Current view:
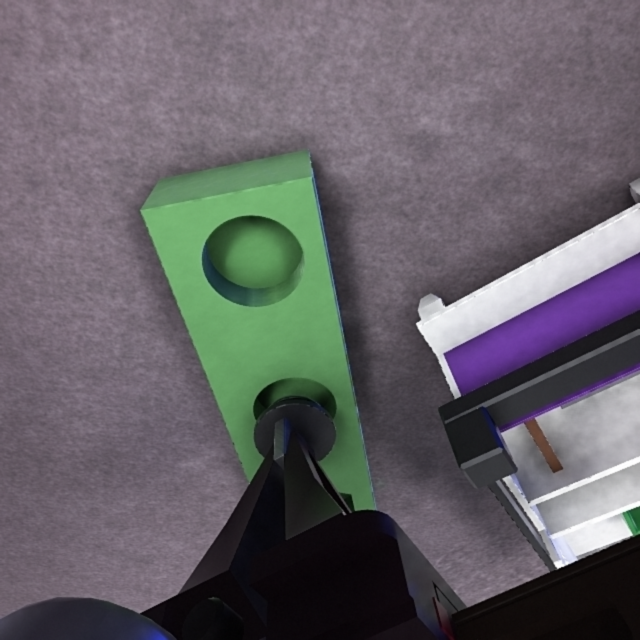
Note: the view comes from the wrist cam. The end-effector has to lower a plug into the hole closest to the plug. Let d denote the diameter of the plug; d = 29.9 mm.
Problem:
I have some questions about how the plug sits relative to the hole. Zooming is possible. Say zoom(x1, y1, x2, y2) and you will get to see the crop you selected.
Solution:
zoom(230, 350, 370, 490)
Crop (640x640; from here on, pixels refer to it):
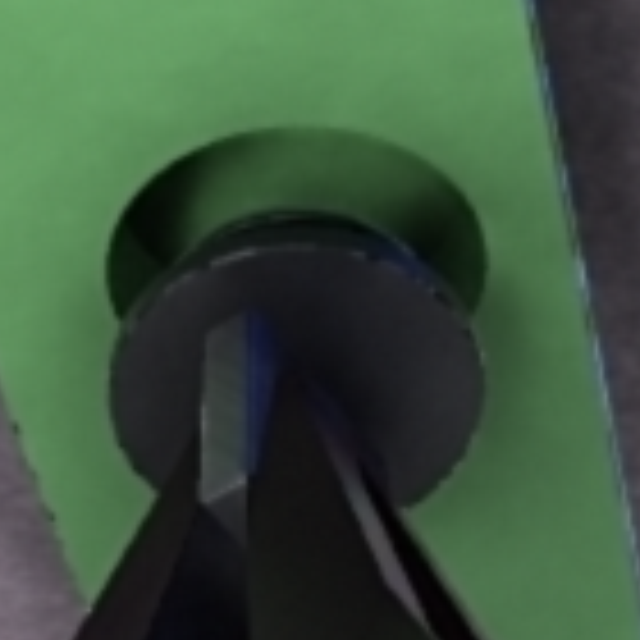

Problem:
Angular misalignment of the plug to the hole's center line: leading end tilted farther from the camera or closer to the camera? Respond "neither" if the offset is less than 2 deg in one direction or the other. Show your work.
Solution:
If it were straight, the plug would be seen about 44° from end-on
It's seen about 38° from end-on
Its back end leans 44 - 38 = 6° closer to the camera, so its leading end points farther from the camera
So: farther

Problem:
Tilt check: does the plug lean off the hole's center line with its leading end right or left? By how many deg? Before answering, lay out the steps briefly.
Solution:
Leading end at (295, 305)
10 mm back along its center line: (297, 383)
If it were straight, that would be at (298, 393)
The difference has a component of 0.8 px left
At about 12.48 px/mm, that's 0.8 / 12.48 = 0.1 mm
Its back end leans asin(0.1 / 10) = 1° that way, so its leading end points right
So: right, 1 deg

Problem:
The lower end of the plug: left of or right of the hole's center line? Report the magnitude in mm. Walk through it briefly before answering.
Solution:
Leading end at (295, 305), hole at (297, 272)
Gap along the axis ≈ 1.2 mm
Pushed straight in, it lands at (295, 294)
Its miss has a component of 2.5 px left
Scale that way ≈ 11.9 px/mm
Offset = 2.5 / 11.9 = 0.2 mm
So: left, 0.2 mm

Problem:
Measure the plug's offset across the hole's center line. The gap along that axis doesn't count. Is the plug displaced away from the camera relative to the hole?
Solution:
Yes

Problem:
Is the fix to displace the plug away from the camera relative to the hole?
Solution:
No
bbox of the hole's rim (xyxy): [106, 126, 486, 406]
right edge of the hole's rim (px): (487, 265)
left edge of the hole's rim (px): (106, 279)
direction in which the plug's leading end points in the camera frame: [-0.05, -0.46, 0.89]
